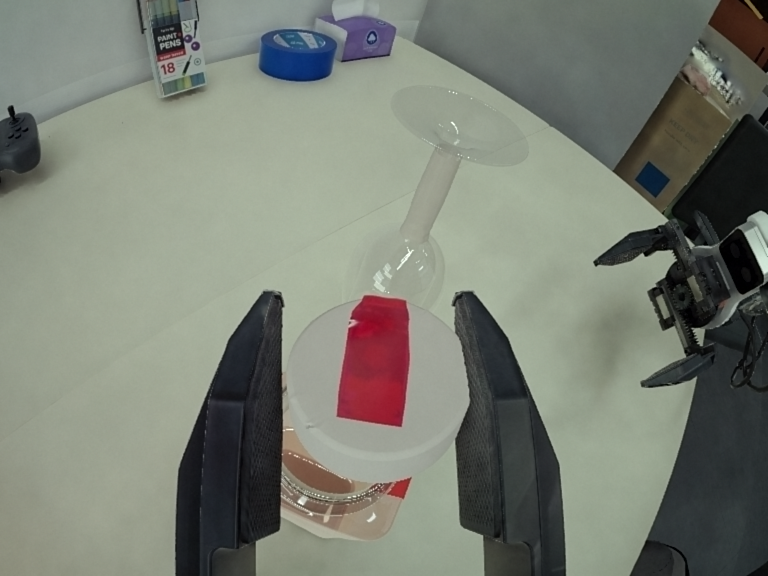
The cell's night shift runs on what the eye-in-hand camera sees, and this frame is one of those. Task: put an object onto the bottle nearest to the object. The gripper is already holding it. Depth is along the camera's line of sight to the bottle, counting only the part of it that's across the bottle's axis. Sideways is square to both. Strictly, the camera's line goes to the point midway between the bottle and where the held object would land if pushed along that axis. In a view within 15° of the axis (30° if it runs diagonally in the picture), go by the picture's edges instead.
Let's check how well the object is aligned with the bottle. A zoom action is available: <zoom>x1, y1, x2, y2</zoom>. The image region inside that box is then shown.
<zoom>210, 260, 500, 550</zoom>
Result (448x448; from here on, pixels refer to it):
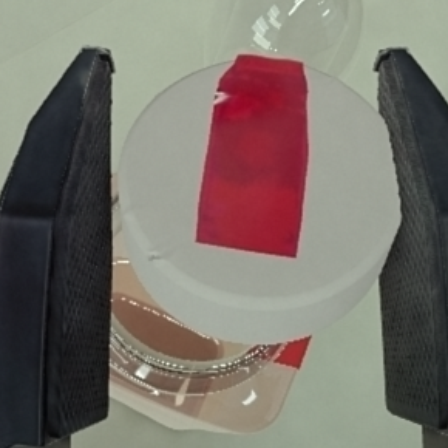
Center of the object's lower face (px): [258, 214]
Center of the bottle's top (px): [198, 261]
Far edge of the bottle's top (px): [250, 176]
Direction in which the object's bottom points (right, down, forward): [-0.06, 0.66, 0.75]
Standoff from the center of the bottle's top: 9.8 mm
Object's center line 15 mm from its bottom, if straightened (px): [284, 174]

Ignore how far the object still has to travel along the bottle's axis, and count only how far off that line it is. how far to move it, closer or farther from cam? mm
closer, 8.1 mm

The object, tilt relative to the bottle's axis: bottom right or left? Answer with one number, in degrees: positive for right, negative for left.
11.0

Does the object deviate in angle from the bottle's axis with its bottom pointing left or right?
Right
